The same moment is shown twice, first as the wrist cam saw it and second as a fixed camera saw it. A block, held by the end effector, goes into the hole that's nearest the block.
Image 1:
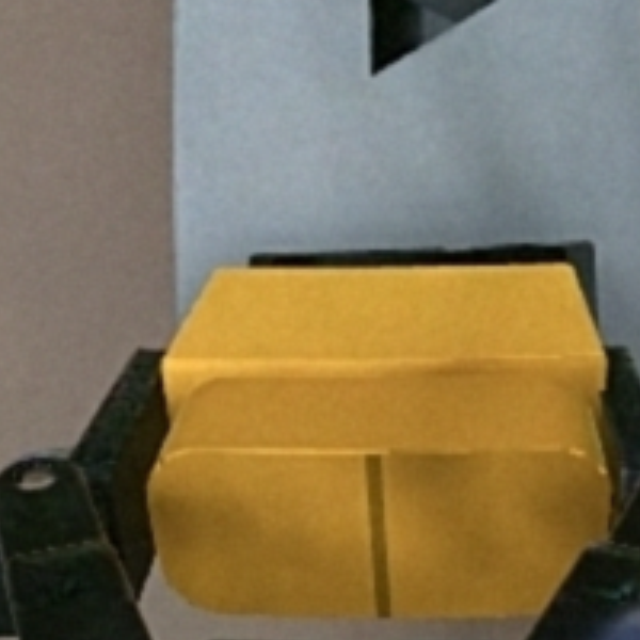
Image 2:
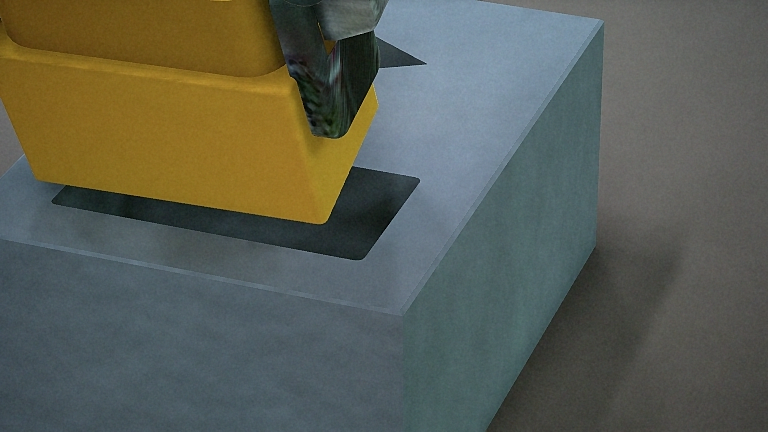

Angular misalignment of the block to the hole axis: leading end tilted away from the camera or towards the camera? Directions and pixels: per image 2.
Away
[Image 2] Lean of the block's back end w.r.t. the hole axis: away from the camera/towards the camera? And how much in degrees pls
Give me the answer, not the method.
19 deg towards
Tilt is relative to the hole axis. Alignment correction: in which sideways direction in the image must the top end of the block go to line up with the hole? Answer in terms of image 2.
Right
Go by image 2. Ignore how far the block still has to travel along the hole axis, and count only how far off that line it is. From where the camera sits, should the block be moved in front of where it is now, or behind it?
in front
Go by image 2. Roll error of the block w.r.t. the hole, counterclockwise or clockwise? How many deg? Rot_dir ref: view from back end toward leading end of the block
1 deg clockwise
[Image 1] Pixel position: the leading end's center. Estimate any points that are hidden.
(395, 350)
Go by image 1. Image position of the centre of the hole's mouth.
(425, 338)
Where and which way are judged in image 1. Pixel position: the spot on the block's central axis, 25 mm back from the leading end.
(389, 419)
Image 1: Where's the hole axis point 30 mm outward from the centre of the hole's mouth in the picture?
(429, 350)
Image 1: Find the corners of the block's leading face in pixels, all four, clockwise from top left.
(213, 267), (573, 262), (569, 423), (230, 426)
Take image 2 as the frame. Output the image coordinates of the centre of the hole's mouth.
(237, 190)
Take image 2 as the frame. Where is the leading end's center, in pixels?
(206, 142)
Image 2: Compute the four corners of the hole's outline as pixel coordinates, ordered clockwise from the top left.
(122, 125), (422, 178), (361, 261), (48, 203)
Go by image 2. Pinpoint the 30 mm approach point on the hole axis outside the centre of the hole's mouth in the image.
(231, 53)
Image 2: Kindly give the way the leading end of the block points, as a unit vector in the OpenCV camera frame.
[0.18, 0.64, 0.75]
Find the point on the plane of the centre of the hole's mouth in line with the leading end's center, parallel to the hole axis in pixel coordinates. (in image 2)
(208, 188)
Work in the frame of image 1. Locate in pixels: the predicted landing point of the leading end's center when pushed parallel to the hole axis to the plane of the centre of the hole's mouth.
(395, 346)
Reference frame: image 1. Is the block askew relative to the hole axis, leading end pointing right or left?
Right
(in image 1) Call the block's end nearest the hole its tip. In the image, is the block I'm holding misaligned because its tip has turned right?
Yes
